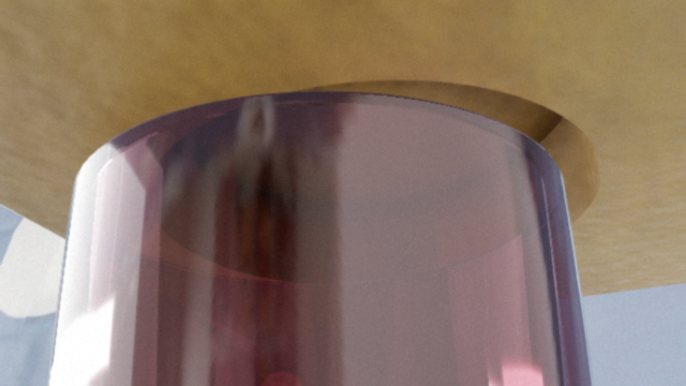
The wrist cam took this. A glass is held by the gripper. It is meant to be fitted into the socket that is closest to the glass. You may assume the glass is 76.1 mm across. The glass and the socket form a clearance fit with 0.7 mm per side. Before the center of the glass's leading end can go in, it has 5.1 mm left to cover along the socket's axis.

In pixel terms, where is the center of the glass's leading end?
[321, 218]
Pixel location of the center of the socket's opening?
[373, 211]
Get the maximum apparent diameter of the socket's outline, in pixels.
454
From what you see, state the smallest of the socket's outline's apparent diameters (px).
204
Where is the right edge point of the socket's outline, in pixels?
[591, 202]
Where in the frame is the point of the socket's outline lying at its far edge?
[371, 285]
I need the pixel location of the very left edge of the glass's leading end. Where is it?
[89, 225]
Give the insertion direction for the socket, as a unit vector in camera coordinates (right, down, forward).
[-0.03, -0.89, 0.46]
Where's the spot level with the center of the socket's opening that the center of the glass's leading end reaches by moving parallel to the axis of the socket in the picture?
[320, 190]
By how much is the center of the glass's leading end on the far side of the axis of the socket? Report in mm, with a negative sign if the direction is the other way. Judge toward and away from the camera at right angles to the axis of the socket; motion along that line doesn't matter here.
-9.0
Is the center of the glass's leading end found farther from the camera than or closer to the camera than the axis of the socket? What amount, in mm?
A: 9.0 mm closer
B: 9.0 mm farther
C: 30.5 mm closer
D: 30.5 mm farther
A
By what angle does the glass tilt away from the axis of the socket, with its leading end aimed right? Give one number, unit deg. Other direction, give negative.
1
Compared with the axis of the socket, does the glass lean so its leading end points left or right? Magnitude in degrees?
1° right
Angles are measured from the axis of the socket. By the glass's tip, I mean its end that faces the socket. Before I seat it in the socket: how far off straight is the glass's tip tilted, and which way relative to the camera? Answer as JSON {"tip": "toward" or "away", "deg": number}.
{"tip": "toward", "deg": 3}
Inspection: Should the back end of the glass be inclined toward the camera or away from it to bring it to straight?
The back end should be inclined 3° toward the camera.
